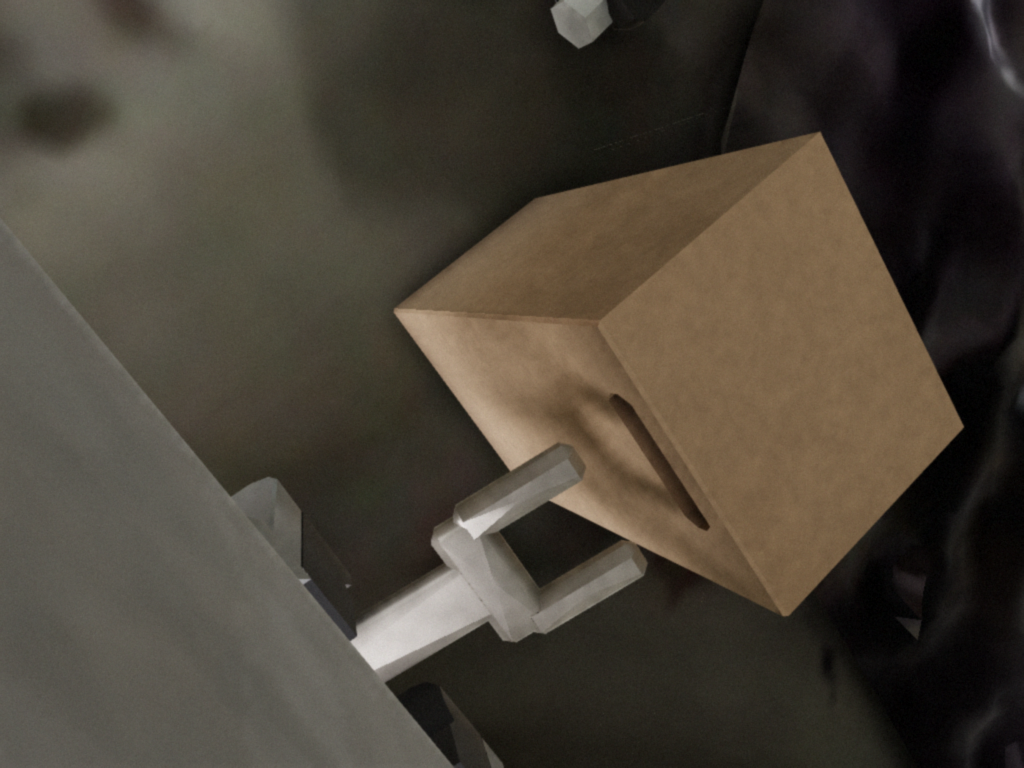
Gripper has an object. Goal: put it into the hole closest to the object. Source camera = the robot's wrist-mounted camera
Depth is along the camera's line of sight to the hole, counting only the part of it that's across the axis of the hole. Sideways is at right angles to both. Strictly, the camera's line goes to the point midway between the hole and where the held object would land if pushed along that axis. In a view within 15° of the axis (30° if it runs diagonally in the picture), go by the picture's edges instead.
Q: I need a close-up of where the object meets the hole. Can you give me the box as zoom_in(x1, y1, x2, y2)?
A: zoom_in(260, 208, 820, 768)
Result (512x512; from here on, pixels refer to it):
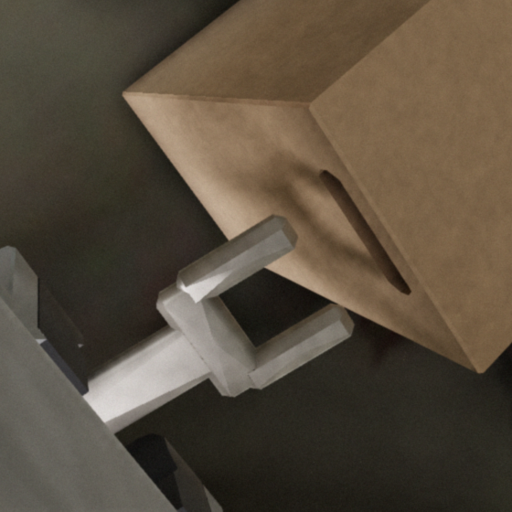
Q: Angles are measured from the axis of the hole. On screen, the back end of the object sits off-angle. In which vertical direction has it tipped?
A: Up
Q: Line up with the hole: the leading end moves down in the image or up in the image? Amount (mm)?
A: 0 mm
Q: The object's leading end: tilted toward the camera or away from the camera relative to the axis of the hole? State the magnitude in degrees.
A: 17 degrees toward
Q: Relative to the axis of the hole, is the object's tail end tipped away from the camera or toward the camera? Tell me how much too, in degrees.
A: 17 degrees away
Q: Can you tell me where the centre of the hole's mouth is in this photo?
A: (365, 233)
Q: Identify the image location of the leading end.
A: (321, 271)
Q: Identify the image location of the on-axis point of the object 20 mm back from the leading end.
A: (186, 352)
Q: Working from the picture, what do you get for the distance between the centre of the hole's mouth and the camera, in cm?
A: 10.1 cm
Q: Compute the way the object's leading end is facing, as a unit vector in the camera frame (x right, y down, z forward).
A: [0.85, -0.52, -0.06]
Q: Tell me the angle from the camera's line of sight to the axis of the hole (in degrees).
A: 71
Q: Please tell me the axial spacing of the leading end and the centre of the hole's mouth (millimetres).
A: 8
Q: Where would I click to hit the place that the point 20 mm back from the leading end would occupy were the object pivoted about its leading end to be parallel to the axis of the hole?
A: (202, 383)
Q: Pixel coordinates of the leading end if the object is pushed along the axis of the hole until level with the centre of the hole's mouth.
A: (363, 232)
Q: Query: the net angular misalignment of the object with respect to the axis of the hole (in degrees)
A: 21
